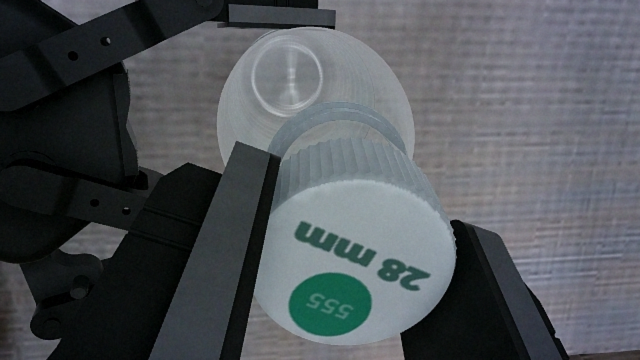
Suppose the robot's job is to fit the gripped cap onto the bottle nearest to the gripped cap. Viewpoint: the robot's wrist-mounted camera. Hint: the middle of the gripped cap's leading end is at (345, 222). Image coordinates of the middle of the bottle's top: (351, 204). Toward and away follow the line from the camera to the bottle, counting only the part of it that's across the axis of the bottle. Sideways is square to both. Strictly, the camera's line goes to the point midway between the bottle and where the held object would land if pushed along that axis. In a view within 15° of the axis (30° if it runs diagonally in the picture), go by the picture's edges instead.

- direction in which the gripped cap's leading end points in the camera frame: [-0.04, -0.44, 0.89]
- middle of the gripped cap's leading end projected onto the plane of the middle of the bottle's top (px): (340, 210)
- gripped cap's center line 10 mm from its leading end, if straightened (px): (357, 250)
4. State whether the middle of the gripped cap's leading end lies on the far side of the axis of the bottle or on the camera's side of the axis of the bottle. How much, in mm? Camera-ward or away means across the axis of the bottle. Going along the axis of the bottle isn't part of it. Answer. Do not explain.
far side, 0.1 mm
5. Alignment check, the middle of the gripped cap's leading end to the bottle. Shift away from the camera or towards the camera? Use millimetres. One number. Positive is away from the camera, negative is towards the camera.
-0.1
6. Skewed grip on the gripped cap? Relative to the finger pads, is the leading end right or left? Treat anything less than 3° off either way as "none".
none
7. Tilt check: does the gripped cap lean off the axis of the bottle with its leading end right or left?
right
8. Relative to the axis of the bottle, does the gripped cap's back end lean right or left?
left
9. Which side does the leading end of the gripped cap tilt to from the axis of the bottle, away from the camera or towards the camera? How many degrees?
towards, 5°
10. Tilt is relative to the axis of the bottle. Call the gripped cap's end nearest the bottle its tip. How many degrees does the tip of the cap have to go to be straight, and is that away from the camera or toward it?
5°, away from the camera
